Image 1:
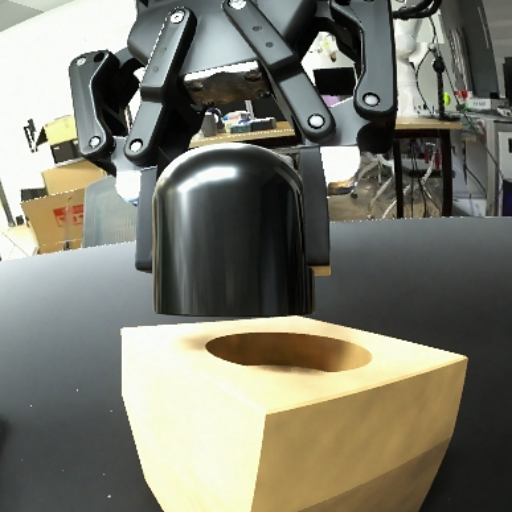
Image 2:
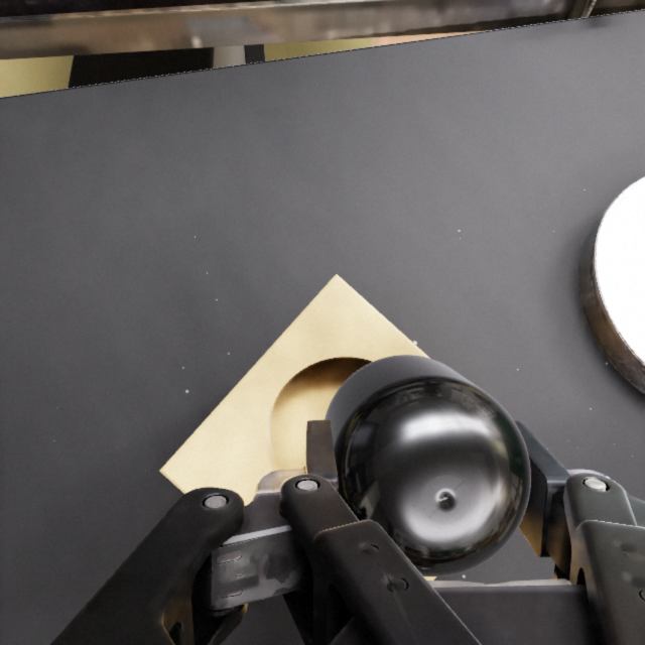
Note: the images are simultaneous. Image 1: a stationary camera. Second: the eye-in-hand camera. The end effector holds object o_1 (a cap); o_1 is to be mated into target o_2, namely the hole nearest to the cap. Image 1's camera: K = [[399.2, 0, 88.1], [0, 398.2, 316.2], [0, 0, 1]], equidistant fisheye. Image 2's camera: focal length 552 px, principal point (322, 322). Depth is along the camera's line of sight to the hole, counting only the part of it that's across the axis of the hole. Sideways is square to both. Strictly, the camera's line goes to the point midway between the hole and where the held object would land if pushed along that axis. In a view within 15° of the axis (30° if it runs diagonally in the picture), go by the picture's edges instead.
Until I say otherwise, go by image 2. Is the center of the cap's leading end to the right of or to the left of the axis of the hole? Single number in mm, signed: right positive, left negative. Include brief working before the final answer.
Leading end at (404, 436), hole at (345, 437)
Gap along the axis ≈ 10.9 mm
Pushed straight in, it lands at (400, 429)
Its miss has a component of 54.3 px right
Scale that way ≈ 2.92 px/mm
Offset = 54.3 / 2.92 = 18.6 mm
Answer: 18.6

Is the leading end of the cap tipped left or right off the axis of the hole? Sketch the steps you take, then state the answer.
Leading end at (404, 436)
50 mm back along its center line: (443, 496)
If it were straight, that would be at (433, 481)
The difference has a component of 10.2 px right
At about 4.31 px/mm, that's 10.2 / 4.31 = 2.4 mm
Its back end leans asin(2.4 / 50) = 3° that way, so its leading end points left
Answer: left

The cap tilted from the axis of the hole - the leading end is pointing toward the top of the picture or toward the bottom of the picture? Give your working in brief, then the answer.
Leading end at (404, 436)
50 mm back along its center line: (443, 496)
If it were straight, that would be at (433, 481)
The difference has a component of 15.1 px toward the bottom of the picture
At about 4.3 px/mm, that's 15.1 / 4.3 = 3.5 mm
Its back end leans asin(3.5 / 50) = 4° that way, so its leading end points toward the top of the picture
Answer: up

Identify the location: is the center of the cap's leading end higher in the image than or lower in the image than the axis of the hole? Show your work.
Leading end at (404, 436), hole at (345, 437)
Gap along the axis ≈ 10.9 mm
Pushed straight in, it lands at (400, 429)
Its miss has a component of 7.7 px toward the top of the picture
Scale that way ≈ 2.91 px/mm
Offset = 7.7 / 2.91 = 2.6 mm
Answer: higher

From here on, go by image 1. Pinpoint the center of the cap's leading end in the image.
(233, 311)

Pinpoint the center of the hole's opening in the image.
(289, 348)

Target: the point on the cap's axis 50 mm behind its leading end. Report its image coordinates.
(226, 160)

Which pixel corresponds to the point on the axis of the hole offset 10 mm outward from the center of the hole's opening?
(291, 317)

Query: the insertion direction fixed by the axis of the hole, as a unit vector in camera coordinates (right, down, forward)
[0.02, 0.99, 0.15]

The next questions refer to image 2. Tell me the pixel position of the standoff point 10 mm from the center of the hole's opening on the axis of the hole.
(346, 443)

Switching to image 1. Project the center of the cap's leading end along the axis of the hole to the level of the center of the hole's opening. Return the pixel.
(232, 344)
